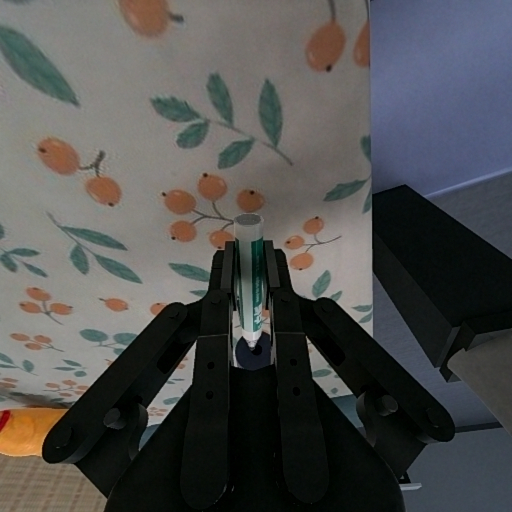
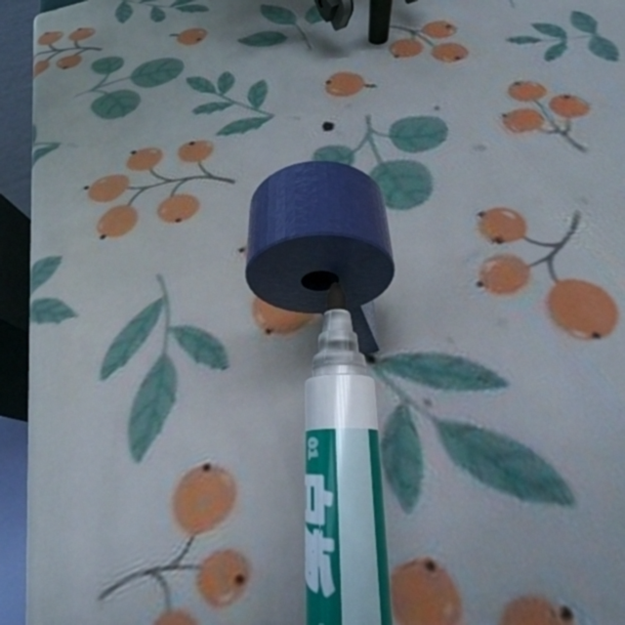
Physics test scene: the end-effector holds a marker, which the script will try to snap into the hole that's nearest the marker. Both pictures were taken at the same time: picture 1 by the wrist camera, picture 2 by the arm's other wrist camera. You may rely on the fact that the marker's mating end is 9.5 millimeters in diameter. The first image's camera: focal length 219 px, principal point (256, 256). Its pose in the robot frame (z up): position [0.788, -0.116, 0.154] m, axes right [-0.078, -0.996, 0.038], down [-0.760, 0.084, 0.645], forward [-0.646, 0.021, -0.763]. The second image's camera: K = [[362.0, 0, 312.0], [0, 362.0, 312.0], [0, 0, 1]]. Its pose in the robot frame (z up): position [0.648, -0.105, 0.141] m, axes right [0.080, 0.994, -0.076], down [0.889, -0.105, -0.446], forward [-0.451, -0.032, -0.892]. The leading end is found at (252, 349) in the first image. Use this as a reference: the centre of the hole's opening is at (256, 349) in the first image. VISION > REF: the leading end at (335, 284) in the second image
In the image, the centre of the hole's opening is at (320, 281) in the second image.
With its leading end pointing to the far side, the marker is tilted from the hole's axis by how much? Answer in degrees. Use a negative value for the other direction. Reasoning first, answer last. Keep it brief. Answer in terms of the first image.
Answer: Leading end at (252, 349)
50 mm back along its center line: (251, 312)
If it were straight, that would be at (249, 316)
The difference has a component of 3.7 px to the far side
At about 1.13 px/mm, that's 3.7 / 1.13 = 3.3 mm
Its tail end leans asin(3.3 / 50) = 4° that way, so its leading end points to the near side
=> -4
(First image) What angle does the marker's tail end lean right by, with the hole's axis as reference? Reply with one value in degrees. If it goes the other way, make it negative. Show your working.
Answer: Leading end at (252, 349)
50 mm back along its center line: (251, 312)
If it were straight, that would be at (249, 316)
The difference has a component of 1.5 px right
At about 1.33 px/mm, that's 1.5 / 1.33 = 1.1 mm
Its tail end leans asin(1.1 / 50) = 1° that way, so its leading end points left
=> 1
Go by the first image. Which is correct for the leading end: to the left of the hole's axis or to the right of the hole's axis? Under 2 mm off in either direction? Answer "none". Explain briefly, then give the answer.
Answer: Leading end at (252, 349), hole at (256, 349)
Gap along the axis ≈ 1.0 mm
Pushed straight in, it lands at (252, 349)
Its miss has a component of 4.5 px left
Scale that way ≈ 1.12 px/mm
Offset = 4.5 / 1.12 = 4.0 mm
=> left
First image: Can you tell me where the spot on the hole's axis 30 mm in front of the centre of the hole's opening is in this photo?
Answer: (255, 331)
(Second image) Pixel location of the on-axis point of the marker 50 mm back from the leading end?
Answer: (344, 496)
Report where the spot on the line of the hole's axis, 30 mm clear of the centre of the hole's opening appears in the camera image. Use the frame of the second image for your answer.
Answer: (324, 394)
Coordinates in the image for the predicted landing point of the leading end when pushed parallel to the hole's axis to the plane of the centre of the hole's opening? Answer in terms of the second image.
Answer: (335, 280)
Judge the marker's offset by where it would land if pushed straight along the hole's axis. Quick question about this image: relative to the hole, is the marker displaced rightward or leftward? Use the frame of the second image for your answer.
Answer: It's displaced rightward.
